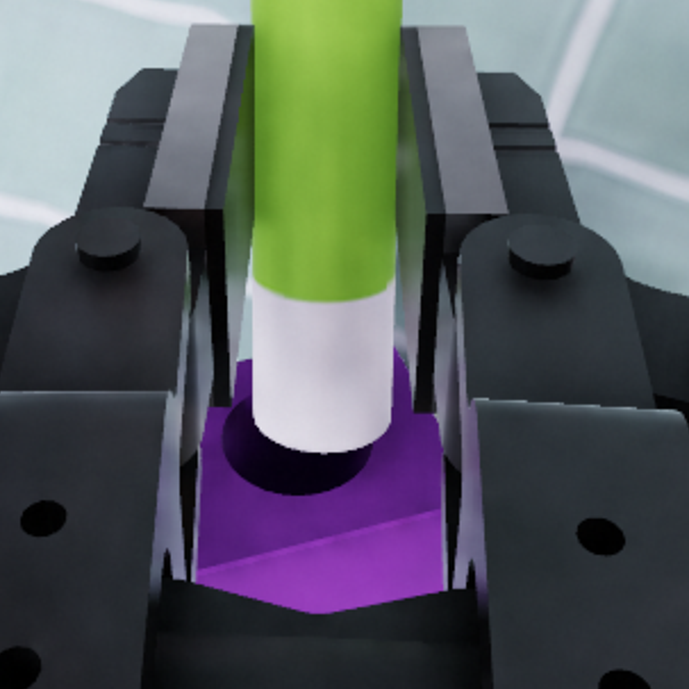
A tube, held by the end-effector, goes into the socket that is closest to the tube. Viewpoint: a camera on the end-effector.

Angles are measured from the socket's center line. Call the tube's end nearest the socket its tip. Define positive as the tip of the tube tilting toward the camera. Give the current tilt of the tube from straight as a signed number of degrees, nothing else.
16
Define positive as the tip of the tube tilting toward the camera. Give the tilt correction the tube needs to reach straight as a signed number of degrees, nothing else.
-16
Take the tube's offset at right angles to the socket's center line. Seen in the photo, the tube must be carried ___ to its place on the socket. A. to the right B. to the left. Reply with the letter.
B
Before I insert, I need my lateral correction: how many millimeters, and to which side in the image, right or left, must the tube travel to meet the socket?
3.0 mm, left
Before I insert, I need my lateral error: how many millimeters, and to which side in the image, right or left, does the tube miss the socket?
3.0 mm, right
